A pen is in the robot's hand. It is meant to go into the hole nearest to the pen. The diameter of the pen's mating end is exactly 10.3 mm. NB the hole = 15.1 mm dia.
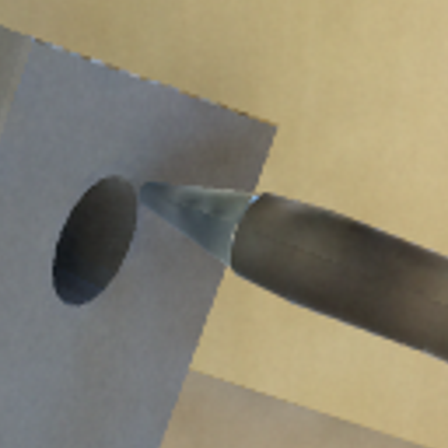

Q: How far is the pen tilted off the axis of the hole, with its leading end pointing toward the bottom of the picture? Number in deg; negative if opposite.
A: 1.1
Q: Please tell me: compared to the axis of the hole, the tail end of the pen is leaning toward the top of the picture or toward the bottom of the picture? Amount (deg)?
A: up, 1.1 degrees
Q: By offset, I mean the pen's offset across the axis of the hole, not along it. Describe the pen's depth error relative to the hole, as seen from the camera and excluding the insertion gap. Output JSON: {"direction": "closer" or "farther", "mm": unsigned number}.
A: {"direction": "farther", "mm": 1.6}
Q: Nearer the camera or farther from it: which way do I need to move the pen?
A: Nearer the camera.
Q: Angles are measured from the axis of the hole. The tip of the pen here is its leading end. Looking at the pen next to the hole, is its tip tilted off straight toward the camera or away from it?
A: Its tip is tilted off toward the camera.
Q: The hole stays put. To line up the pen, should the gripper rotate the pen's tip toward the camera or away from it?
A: Rotate the tip 4.6° away from the camera.
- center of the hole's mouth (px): (96, 241)
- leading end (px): (143, 191)
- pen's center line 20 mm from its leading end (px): (312, 256)
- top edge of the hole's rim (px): (124, 176)
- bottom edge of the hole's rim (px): (69, 306)
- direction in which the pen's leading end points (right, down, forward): [-0.83, -0.35, 0.43]
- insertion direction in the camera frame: [-0.79, -0.36, 0.50]
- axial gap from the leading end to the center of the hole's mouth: 2.0 mm
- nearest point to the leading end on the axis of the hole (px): (111, 248)
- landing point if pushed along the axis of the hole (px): (128, 185)
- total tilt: 4.8 degrees
